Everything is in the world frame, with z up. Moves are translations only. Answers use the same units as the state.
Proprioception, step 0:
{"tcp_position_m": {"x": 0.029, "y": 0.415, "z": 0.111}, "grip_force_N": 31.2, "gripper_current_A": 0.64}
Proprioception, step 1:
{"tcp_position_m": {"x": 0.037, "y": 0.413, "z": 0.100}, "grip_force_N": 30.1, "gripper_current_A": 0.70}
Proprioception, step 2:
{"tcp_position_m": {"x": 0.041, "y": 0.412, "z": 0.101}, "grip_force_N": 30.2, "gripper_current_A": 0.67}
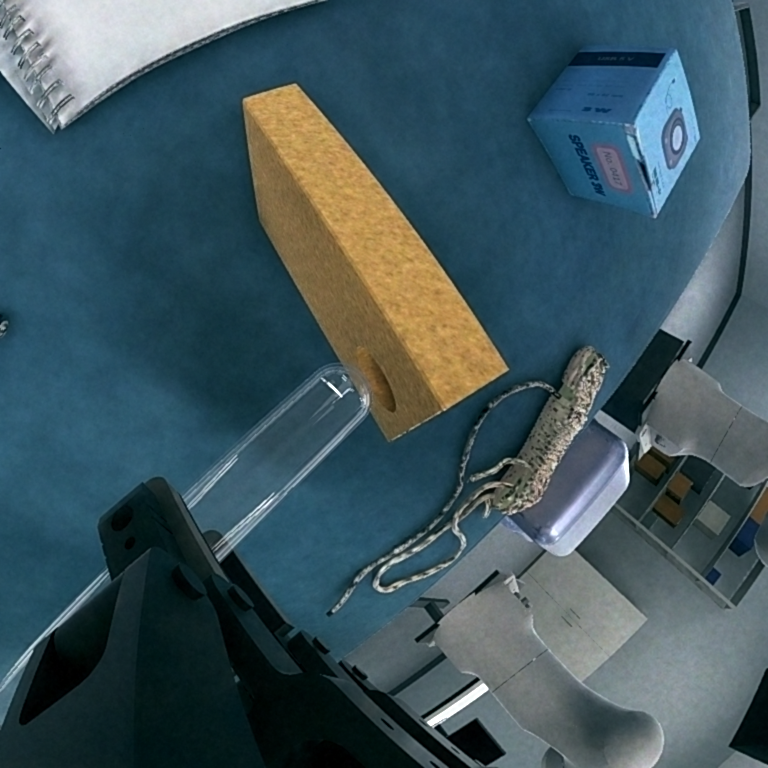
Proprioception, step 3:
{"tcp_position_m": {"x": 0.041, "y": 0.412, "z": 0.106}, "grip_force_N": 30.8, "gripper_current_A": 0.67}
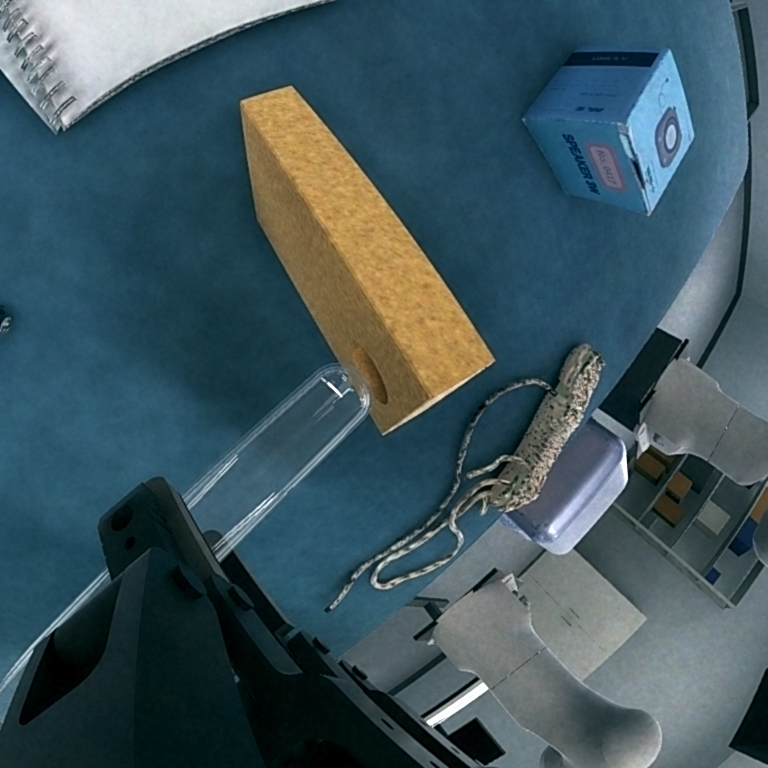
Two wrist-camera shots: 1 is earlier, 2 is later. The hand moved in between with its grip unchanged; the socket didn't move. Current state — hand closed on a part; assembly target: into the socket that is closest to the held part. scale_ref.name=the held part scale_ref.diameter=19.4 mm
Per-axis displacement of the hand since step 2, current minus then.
{"x": 0.000, "y": 0.000, "z": 0.005}
